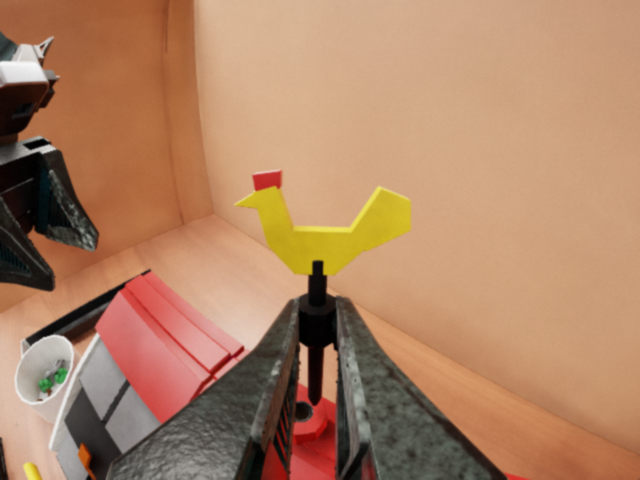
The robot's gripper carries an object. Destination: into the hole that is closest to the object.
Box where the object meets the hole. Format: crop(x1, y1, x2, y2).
crop(260, 350, 360, 450)
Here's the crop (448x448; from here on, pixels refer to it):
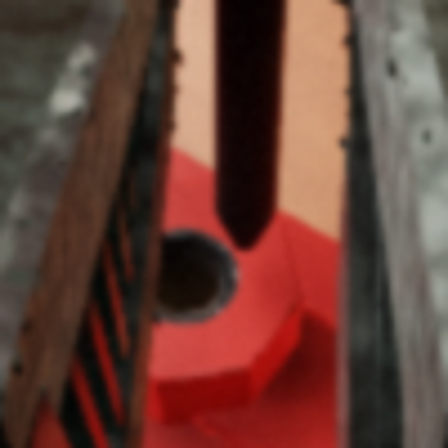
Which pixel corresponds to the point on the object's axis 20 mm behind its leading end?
(248, 108)
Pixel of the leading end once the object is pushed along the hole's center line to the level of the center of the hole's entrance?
(244, 257)
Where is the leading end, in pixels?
(244, 243)
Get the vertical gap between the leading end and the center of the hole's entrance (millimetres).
3.7
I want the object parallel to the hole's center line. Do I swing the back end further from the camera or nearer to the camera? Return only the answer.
Nearer
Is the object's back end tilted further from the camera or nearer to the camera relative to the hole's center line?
Further
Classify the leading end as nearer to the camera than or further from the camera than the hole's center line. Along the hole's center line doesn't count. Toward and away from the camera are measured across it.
Further
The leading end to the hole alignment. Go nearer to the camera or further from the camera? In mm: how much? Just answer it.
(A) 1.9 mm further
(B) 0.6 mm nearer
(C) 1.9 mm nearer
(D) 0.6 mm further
C
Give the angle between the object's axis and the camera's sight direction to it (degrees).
38
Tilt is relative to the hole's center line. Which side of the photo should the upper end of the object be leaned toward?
The left.
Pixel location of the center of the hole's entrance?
(183, 276)
